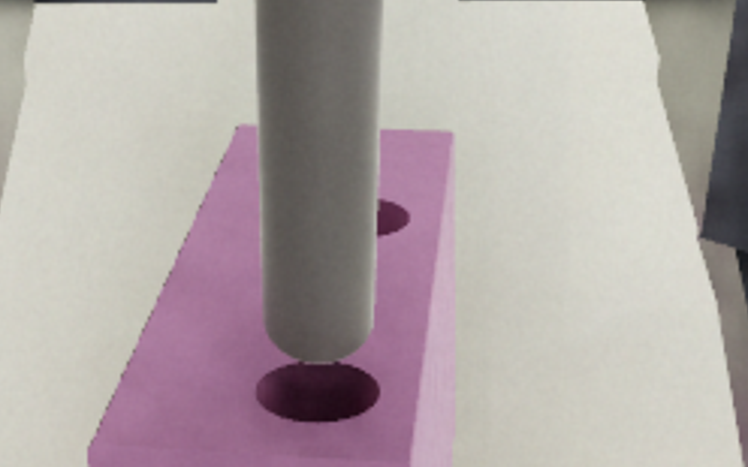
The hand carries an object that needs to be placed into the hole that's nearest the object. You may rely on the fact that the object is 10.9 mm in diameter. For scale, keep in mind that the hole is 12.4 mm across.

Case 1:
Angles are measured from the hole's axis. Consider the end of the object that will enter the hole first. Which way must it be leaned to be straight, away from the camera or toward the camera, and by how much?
Toward the camera, 24°
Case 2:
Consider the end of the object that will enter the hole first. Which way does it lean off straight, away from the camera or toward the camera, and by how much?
Away from the camera, 24°
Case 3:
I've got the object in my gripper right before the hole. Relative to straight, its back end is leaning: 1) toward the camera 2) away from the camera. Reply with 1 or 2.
1
